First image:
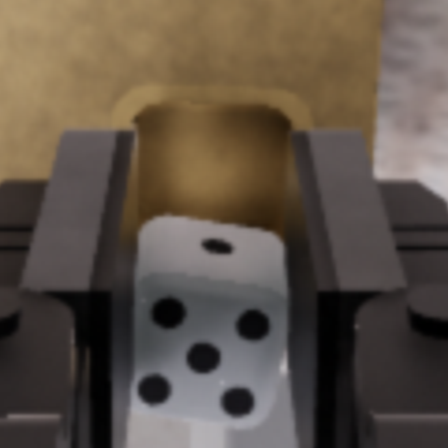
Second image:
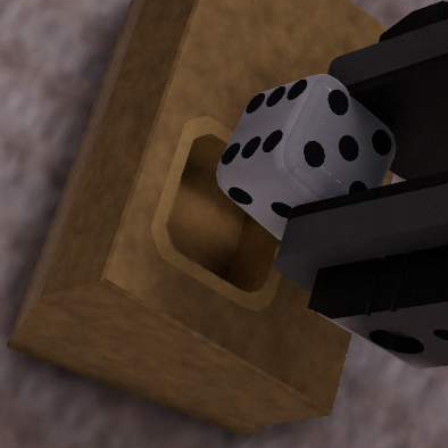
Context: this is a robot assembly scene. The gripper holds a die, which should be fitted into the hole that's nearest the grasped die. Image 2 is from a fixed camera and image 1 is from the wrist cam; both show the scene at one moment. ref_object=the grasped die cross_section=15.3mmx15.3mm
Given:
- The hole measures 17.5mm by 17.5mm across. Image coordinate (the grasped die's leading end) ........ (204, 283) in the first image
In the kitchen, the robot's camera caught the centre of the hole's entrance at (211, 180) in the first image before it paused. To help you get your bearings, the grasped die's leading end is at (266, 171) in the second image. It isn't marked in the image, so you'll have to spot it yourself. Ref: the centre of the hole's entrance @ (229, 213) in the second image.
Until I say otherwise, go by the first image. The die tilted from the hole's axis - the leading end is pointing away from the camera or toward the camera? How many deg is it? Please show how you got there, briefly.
If it were straight, the die would be seen about 25° from end-on
It's seen about 26° from end-on
Its back end leans 26 - 25 = 1° away from the camera, so its leading end points toward the camera
Answer: toward, 1°
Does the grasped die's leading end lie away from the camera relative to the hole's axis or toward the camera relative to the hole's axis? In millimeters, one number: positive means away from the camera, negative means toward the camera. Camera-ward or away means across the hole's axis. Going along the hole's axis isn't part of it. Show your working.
The first image: leading end at (204, 283), hole at (211, 180)
The second image: leading end at (266, 171), hole at (229, 213)
Let g be the gap along the axis, d the offset away from the first image's camera, and s the offset to the right in the first image
s ≈ 0.1 mm
In the first image it looks 10.2 mm out along the axis: 0.37 g + 0.93 d = 10.2
In the second image it looks 5.9 mm out along the axis: 0.65 g - 0.55 d - 0.52 s = 5.9
Solving: g = 13.8 mm, d = 5.5 mm
Answer: 5.5
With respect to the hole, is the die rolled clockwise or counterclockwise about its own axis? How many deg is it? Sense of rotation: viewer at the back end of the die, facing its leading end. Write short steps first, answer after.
Across its leading end, its midline runs from (131, 272) to (275, 294)
Matched to the hole, that would run from (130, 282) to (276, 285)
So it's rolled about 8° clockwise
Answer: clockwise, 8°
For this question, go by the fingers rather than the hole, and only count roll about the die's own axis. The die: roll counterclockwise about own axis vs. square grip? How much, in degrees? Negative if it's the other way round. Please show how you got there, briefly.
Across its leading end, its midline runs from (131, 272) to (275, 294)
Square in the fingers, that would run from (130, 284) to (276, 283)
So it's rolled about 10° clockwise
Answer: -10
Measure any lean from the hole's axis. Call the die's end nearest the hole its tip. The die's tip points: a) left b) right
a
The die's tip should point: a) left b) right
b
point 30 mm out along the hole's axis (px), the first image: (201, 306)
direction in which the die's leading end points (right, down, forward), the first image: [-0.06, -0.25, 0.97]
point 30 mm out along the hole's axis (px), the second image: (388, 167)
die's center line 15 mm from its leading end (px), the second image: (347, 148)
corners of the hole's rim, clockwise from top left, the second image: (198, 124), (293, 188), (260, 302), (160, 241)
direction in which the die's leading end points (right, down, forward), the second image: [-0.65, 0.17, 0.74]
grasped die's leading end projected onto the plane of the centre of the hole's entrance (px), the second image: (198, 192)
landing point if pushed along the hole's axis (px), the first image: (208, 228)
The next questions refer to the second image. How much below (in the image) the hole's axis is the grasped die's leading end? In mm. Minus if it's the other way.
-3.8
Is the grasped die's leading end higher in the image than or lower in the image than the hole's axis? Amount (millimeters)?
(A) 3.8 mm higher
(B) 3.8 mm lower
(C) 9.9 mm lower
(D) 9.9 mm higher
A
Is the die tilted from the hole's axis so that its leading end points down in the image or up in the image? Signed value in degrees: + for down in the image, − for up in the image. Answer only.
-1
